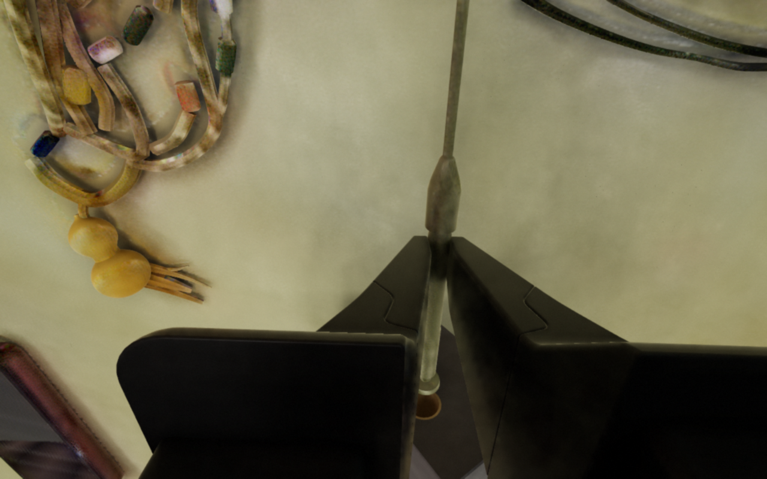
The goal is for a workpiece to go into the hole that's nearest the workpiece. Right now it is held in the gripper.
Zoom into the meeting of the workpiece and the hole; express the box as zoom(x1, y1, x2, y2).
zoom(330, 300, 490, 460)
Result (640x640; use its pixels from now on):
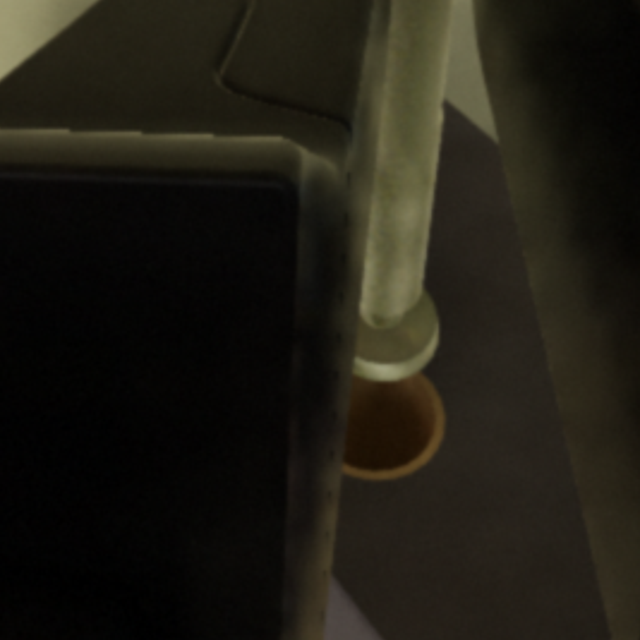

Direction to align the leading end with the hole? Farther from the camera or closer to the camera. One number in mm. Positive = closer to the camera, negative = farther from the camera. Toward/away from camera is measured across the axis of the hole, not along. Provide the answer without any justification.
-1.5

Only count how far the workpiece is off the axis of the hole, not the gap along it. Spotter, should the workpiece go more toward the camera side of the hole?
No

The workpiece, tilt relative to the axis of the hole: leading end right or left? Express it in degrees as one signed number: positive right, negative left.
0

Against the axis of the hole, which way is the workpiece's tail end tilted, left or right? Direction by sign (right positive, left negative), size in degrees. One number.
0

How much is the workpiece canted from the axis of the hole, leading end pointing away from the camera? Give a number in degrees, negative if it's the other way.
+5
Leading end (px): x=378, y=340
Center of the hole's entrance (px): x=370, y=412
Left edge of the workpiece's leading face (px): x=323, y=332
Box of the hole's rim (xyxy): [306, 358, 435, 471]
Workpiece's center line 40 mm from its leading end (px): x=409, y=30
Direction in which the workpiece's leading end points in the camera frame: [0.00, 0.82, 0.57]
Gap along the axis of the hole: 12.5 mm
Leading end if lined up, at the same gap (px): x=378, y=326
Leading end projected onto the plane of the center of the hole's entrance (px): x=370, y=426
